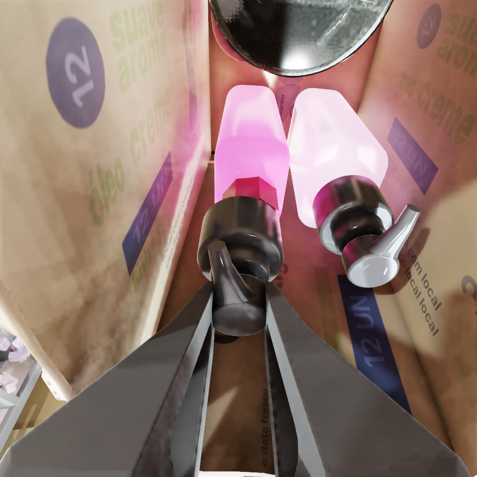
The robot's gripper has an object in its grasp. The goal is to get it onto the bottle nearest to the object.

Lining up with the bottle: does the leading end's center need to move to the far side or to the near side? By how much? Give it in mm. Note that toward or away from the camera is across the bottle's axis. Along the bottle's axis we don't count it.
Far side, 3.7 mm

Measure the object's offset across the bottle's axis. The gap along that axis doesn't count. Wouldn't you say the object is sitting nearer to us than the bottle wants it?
Yes

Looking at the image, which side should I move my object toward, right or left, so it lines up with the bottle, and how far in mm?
Right, 4.4 mm

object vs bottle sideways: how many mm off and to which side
4.4 mm, left

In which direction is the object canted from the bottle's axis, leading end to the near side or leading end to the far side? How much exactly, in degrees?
Near side, 0.3°
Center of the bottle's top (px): (250, 223)
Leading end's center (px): (241, 228)
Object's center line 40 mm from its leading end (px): (239, 299)
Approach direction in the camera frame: [0.02, -0.66, 0.75]
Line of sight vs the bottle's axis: 38.3°
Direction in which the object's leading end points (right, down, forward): [0.02, -0.66, 0.75]
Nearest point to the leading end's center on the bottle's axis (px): (250, 234)
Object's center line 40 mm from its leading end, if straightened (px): (238, 298)
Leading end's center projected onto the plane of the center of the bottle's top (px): (241, 216)
